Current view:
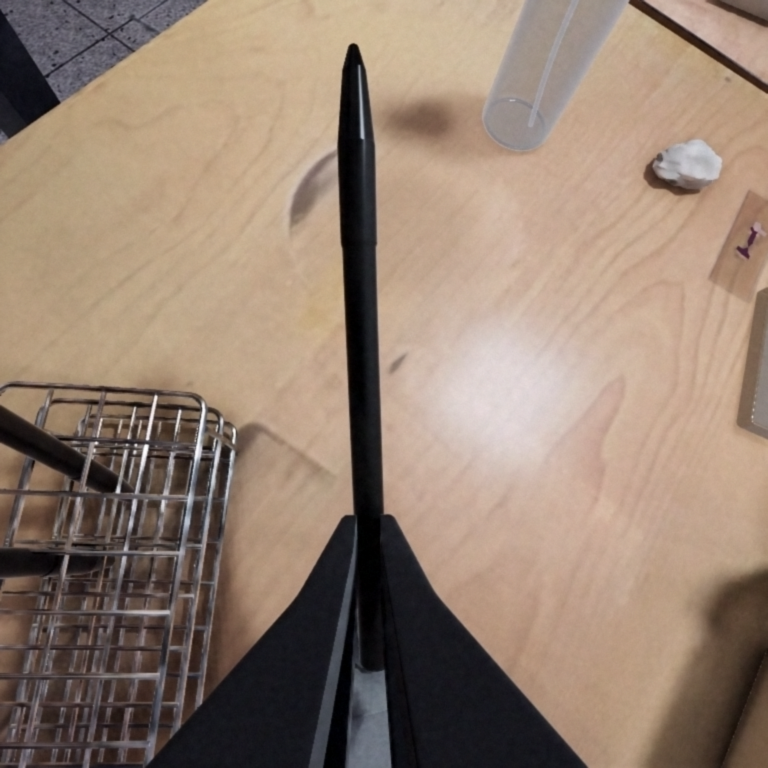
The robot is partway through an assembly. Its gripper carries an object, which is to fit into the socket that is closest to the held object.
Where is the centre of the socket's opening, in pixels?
[371, 652]
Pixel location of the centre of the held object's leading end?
[374, 660]
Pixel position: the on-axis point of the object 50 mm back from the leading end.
[368, 480]
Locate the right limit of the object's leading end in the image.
[388, 662]
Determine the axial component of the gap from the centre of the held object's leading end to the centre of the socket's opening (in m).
0.0020 m
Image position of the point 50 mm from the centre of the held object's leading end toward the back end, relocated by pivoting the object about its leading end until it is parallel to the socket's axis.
[413, 492]
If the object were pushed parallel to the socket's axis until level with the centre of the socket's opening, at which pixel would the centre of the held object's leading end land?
[372, 666]
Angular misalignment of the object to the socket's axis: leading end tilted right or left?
right
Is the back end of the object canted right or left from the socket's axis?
left
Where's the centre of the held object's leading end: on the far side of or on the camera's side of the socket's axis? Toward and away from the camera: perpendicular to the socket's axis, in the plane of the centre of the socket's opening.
camera's side
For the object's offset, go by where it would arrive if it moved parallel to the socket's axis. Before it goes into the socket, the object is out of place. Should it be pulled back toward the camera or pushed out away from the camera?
Pushed out
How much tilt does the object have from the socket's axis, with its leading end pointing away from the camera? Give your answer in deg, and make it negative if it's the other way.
-3
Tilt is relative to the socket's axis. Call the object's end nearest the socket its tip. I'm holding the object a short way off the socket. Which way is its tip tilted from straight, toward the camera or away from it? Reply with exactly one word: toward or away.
toward
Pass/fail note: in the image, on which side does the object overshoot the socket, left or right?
Right
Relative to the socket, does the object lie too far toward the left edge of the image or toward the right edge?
It lies too far toward the right edge.
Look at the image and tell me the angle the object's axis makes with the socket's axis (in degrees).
13 deg
